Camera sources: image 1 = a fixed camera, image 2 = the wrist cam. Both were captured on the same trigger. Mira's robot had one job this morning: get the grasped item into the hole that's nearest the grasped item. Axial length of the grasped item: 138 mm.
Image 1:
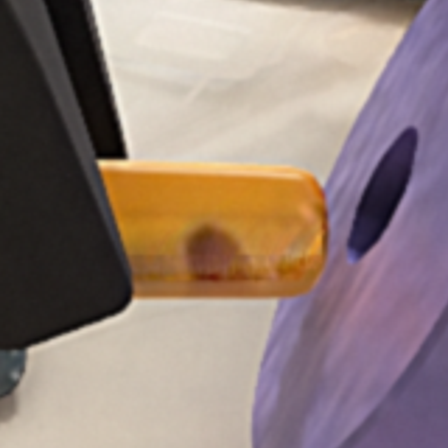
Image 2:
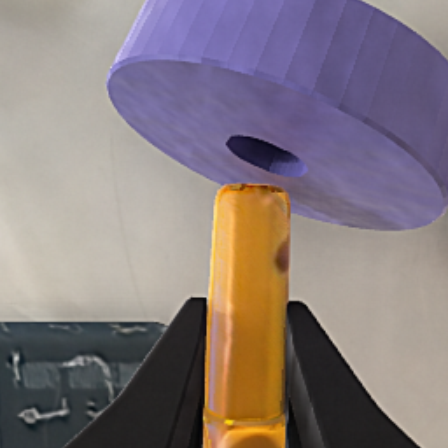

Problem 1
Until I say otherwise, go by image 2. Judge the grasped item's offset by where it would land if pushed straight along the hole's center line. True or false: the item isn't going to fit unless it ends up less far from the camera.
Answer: True

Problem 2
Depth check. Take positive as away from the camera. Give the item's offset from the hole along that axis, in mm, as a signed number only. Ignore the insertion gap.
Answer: +8

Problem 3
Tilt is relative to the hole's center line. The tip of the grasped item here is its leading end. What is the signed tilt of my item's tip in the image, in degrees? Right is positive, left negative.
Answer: -19°

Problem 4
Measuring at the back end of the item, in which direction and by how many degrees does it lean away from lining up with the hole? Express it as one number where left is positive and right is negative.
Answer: -19°

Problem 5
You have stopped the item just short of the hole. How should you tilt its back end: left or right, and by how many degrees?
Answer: Left, 19°

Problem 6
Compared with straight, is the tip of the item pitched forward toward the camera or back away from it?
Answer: The tip is pitched forward toward the camera.

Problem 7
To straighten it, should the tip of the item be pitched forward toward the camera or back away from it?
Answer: The tip should be pitched back away from the camera.

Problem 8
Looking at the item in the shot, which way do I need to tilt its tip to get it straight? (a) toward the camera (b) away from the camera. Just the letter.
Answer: b
